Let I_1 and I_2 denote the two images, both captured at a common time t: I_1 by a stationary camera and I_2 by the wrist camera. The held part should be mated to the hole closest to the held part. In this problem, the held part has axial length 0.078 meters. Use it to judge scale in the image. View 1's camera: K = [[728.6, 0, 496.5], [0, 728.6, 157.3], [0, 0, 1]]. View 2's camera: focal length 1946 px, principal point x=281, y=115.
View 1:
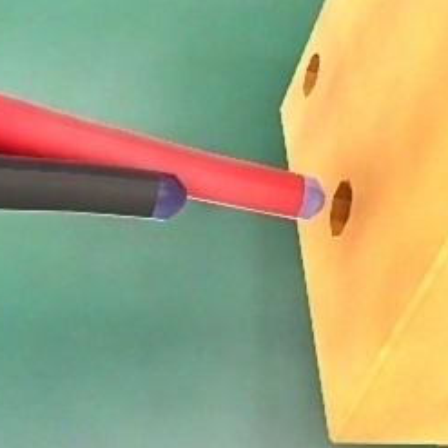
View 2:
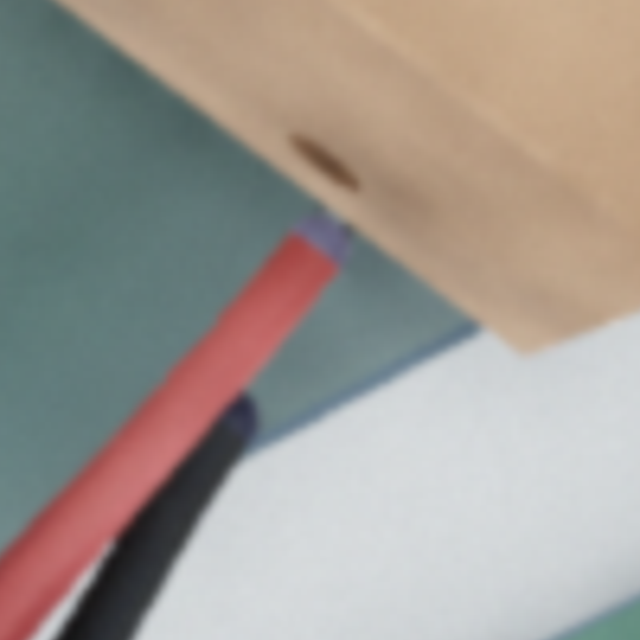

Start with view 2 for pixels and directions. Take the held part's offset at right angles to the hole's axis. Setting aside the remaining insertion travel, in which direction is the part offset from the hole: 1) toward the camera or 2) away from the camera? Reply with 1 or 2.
1
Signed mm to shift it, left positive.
3.7 mm
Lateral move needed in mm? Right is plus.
-3.7 mm
